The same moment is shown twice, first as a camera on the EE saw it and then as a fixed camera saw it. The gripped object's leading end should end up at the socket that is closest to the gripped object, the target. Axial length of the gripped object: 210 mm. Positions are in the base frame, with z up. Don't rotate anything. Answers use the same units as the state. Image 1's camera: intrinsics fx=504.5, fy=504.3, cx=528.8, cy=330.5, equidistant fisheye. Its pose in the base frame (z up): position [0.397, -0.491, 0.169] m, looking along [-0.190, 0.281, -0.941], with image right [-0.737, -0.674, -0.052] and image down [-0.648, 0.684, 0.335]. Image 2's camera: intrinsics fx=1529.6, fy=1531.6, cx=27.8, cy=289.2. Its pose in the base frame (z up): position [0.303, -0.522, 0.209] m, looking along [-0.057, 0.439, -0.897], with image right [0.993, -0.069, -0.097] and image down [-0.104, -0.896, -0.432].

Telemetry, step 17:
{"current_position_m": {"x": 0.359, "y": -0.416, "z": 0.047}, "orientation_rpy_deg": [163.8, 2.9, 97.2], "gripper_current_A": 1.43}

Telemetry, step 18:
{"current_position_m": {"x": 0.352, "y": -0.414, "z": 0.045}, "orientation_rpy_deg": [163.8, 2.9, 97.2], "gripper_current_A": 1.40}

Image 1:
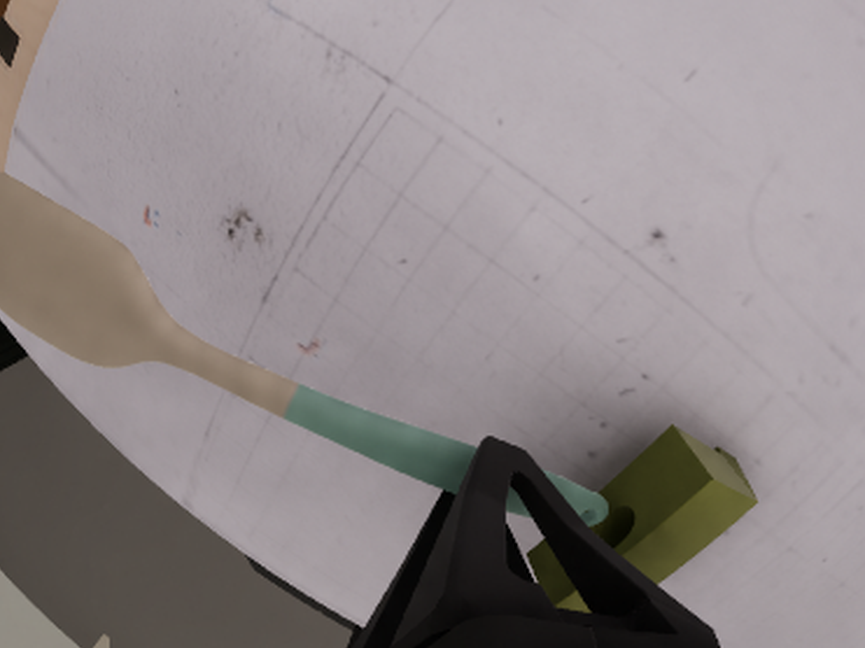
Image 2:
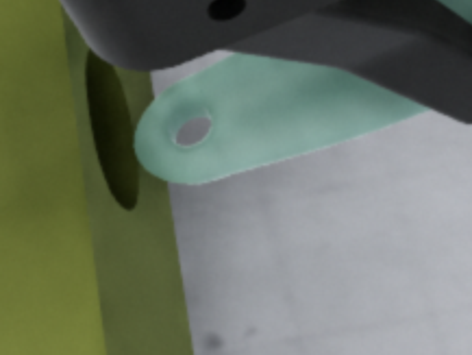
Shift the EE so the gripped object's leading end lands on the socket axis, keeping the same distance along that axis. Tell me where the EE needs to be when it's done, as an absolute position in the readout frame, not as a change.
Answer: {"x": 0.349, "y": -0.413, "z": 0.050}

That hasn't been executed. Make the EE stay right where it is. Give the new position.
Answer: {"x": 0.352, "y": -0.414, "z": 0.045}
